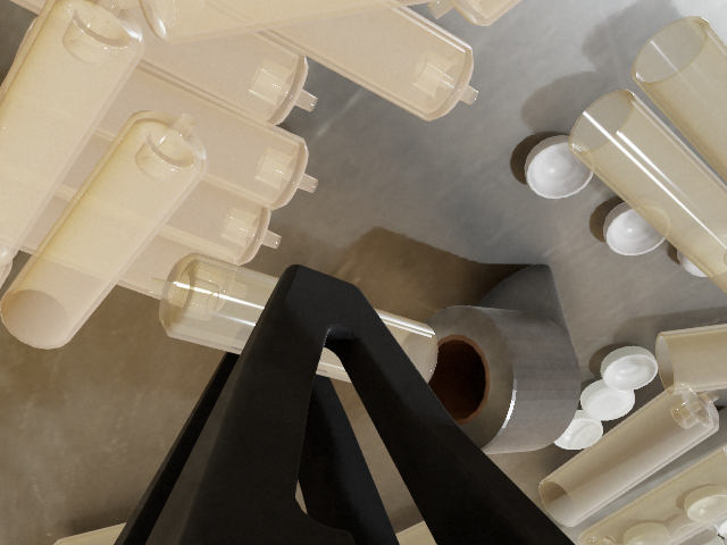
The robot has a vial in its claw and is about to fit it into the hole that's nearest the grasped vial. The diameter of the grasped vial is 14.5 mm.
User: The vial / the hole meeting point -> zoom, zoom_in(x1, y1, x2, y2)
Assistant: zoom_in(150, 125, 570, 545)
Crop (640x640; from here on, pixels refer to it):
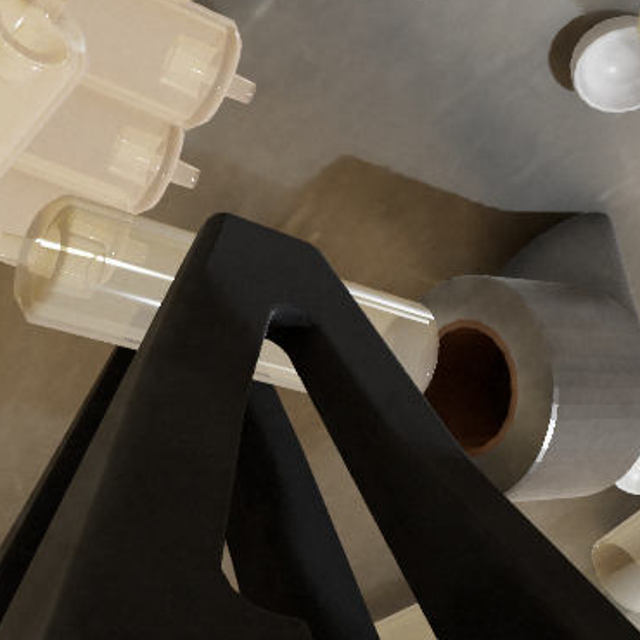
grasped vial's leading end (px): (405, 358)
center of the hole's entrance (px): (464, 388)
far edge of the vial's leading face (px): (372, 360)
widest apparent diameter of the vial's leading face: 114 px
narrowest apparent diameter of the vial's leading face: 65 px
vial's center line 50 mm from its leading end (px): (33, 253)
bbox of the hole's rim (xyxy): [421, 326, 511, 450]
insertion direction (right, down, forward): [0.75, 0.09, 0.65]
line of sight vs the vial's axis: 55°
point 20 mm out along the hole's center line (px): (344, 386)
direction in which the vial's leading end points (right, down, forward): [0.83, 0.28, 0.49]
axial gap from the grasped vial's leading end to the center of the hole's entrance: 0.33 cm
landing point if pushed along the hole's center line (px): (423, 359)
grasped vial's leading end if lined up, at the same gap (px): (446, 388)

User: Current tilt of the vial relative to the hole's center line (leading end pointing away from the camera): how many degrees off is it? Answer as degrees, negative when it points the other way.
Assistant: -9

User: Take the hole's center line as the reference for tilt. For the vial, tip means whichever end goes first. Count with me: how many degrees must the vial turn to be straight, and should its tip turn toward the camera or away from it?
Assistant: 9 degrees, away from the camera.

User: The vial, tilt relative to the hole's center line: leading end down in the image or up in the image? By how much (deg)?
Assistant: down, 12°

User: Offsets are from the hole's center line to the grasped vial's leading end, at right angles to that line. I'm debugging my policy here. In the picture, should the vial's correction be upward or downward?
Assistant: Downward

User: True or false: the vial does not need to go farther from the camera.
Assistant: True
